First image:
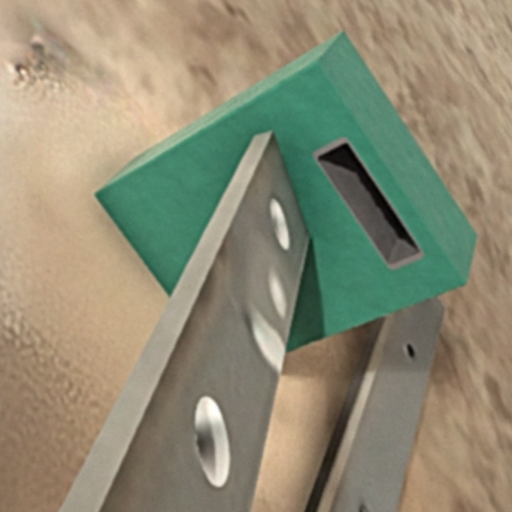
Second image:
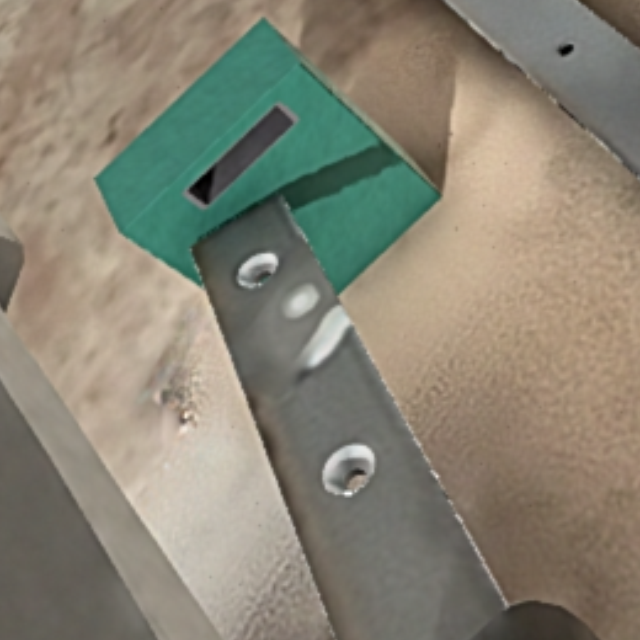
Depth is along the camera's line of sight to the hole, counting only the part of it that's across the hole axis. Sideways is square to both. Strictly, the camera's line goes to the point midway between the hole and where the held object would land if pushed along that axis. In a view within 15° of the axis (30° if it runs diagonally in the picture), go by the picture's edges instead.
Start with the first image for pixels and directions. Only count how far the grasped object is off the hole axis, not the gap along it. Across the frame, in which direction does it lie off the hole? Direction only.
left
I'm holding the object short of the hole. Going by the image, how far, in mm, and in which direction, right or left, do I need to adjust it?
16.6 mm, right
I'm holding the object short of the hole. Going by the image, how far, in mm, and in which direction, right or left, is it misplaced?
16.6 mm, left
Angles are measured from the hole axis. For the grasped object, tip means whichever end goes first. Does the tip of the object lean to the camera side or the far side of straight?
It leans to the far side, by 12°.
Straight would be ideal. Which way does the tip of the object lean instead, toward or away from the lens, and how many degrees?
Away from the lens, 12°
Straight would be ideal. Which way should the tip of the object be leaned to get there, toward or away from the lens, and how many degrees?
Toward the lens, 12°
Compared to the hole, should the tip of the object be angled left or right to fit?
Right.
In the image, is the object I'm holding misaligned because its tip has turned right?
No
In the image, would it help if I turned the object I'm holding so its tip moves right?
Yes
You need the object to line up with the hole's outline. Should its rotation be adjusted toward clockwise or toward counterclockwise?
It should be adjusted toward counterclockwise.
